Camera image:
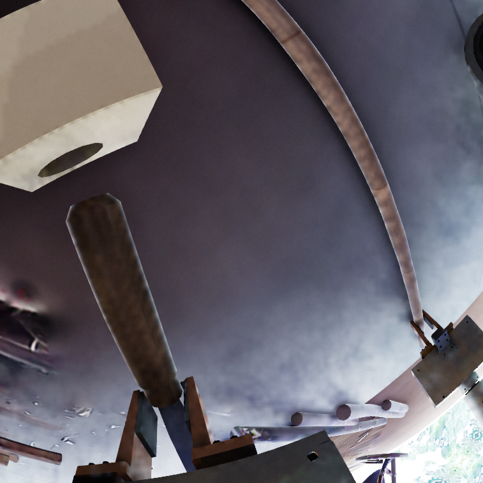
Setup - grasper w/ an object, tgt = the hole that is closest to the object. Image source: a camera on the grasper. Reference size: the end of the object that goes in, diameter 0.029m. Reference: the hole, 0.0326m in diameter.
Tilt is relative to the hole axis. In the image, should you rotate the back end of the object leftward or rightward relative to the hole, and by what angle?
Rightward, 6.9°
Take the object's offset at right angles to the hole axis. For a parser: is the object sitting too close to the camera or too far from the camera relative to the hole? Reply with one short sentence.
It is too far from the camera.
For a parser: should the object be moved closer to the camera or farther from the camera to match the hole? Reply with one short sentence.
It should be moved closer to the camera.
